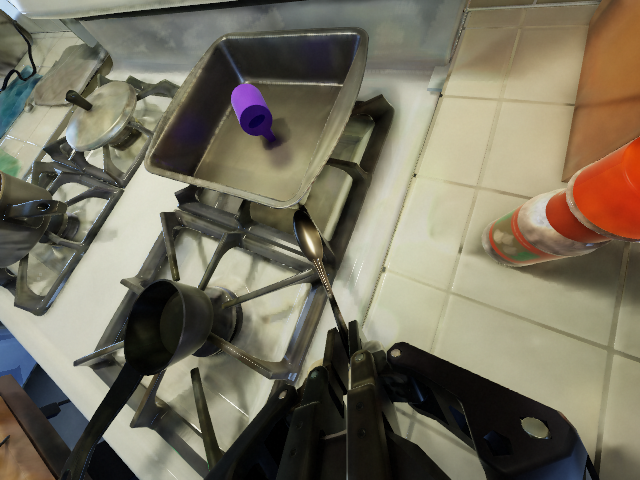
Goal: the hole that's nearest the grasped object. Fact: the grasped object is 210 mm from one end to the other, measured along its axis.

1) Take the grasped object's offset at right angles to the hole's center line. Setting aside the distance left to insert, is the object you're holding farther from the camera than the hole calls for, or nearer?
Farther
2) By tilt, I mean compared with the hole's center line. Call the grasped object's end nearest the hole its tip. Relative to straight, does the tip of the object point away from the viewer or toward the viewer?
away
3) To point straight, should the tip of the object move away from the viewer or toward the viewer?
toward
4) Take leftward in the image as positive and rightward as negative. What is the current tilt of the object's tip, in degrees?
-2.1°
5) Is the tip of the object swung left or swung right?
It's swung right.
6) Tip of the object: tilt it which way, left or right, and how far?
2.1° to the left
